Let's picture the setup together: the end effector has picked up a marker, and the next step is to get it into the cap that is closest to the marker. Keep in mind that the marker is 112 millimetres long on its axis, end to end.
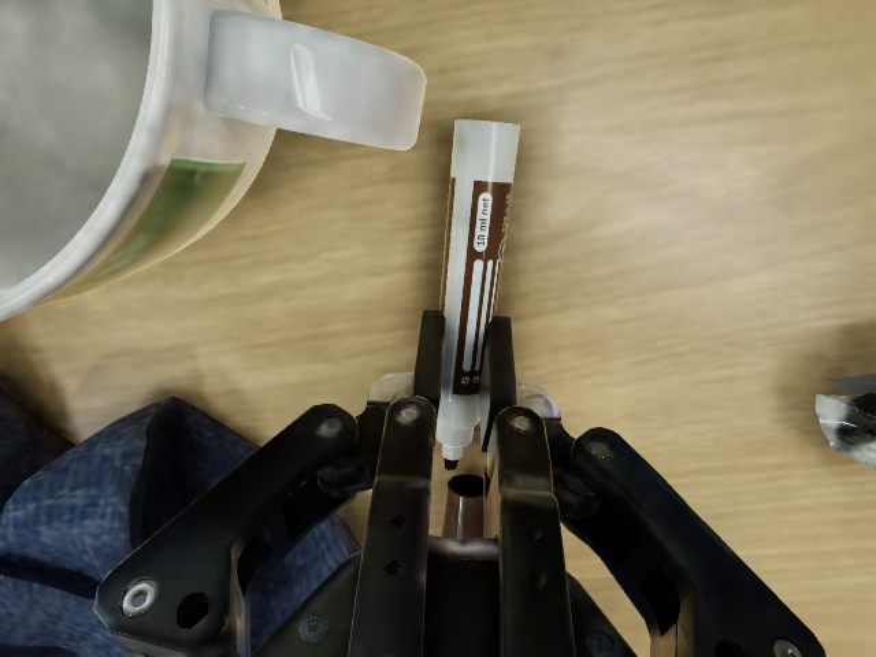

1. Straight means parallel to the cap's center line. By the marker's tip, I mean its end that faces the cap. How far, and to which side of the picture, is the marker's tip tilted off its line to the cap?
3° to the left
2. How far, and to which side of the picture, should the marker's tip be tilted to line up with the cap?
3° to the right
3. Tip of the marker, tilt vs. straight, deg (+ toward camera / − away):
-2°
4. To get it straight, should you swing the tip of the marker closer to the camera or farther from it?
closer
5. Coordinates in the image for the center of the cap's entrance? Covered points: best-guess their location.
[469, 485]
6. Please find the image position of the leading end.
[451, 471]
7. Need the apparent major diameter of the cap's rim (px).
40 px
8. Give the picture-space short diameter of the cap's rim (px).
22 px
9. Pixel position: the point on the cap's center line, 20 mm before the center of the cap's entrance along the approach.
[471, 432]
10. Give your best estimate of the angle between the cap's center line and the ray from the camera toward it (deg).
58°
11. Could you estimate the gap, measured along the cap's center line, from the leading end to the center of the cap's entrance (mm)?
4.8 mm
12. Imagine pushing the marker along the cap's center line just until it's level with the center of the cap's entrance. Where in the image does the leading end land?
[450, 483]
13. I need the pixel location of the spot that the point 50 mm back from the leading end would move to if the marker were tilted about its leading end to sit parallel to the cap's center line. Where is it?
[456, 331]
